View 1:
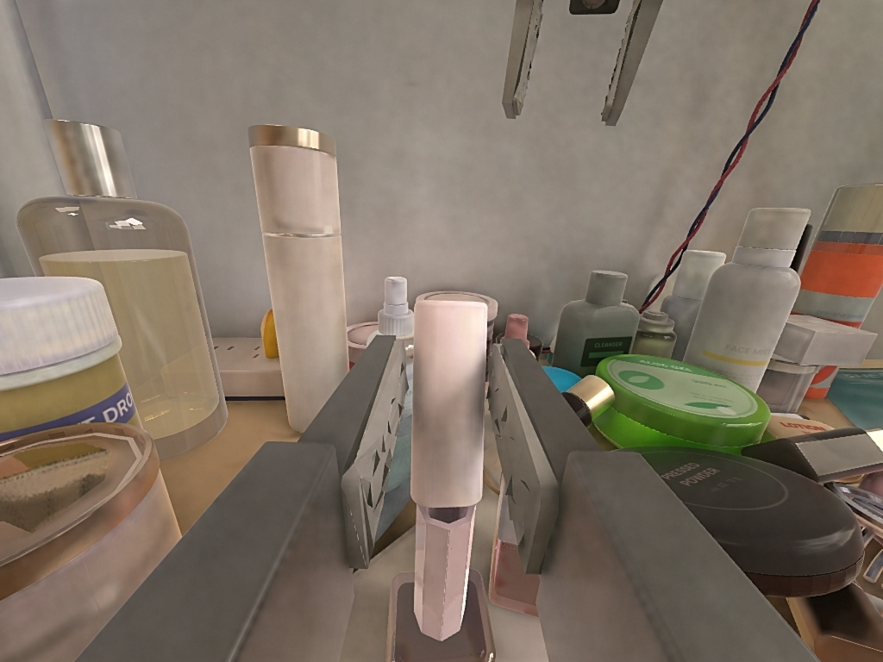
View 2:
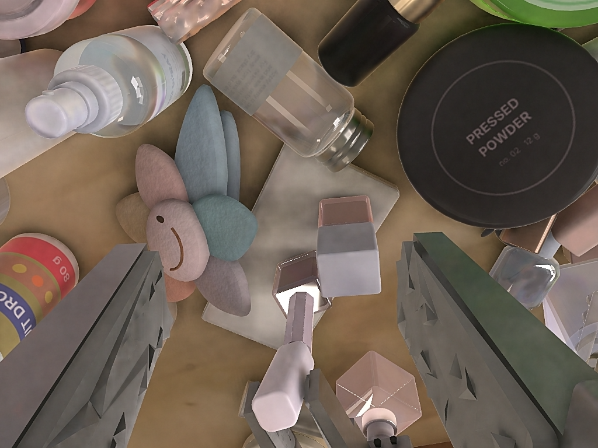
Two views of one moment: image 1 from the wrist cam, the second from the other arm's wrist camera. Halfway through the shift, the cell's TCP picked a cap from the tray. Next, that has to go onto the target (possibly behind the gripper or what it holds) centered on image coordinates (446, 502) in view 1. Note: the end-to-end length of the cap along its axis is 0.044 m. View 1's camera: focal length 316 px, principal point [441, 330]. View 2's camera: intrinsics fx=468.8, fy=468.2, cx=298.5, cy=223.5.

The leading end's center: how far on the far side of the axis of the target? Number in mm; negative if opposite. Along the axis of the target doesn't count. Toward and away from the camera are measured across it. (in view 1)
0.2
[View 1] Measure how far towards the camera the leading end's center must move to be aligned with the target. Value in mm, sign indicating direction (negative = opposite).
0.2
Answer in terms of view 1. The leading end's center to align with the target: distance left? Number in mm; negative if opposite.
-0.6
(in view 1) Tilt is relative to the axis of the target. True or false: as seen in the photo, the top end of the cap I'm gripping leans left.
True
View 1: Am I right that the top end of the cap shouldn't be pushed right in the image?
No
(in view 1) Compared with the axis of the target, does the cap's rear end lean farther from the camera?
Yes
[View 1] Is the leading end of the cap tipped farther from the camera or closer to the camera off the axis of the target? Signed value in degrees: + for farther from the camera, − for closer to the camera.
-17
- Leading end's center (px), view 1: [445, 487]
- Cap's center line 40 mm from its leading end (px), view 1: [449, 317]
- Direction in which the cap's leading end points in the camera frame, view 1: [-0.02, 1.00, 0.04]
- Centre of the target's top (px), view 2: [297, 352]
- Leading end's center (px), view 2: [295, 358]
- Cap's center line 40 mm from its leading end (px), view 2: [275, 407]
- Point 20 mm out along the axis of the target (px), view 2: [294, 384]
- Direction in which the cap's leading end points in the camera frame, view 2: [0.18, -0.20, 0.96]
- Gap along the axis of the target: 4.1 mm
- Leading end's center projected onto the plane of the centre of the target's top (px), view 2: [296, 352]
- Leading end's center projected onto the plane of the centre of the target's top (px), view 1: [444, 501]
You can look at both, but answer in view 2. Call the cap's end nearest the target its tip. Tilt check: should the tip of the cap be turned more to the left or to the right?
left
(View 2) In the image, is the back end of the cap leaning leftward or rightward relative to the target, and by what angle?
Leftward, 8°
